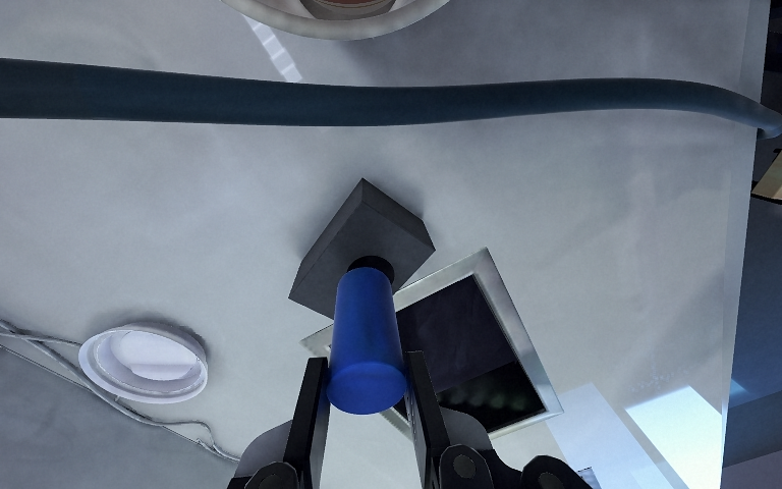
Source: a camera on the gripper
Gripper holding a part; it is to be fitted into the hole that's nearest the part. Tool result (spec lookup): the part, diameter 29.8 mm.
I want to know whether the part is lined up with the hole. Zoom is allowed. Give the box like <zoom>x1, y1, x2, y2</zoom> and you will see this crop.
<zoom>190, 190, 460, 460</zoom>
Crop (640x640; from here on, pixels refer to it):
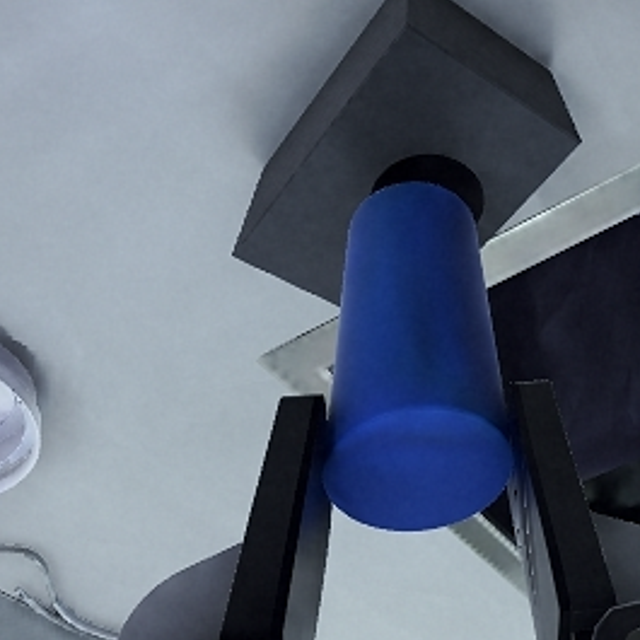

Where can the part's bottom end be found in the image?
(412, 234)

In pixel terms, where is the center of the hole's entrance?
(427, 203)

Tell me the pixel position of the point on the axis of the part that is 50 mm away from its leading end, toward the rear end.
(418, 413)

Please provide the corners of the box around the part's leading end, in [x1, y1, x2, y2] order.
[348, 180, 475, 284]

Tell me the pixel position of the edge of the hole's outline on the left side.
(368, 205)

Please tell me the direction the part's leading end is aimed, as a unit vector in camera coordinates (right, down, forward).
[-0.10, -0.46, 0.88]

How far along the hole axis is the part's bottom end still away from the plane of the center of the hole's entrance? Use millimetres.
20.2 mm

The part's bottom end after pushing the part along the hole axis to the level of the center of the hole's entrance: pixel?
(412, 186)

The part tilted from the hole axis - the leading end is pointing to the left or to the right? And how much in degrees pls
Left, 1°

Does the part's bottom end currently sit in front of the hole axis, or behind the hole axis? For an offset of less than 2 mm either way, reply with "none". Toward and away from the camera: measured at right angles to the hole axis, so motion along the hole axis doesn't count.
In front

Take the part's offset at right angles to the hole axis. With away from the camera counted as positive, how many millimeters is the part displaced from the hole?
-5.6 mm
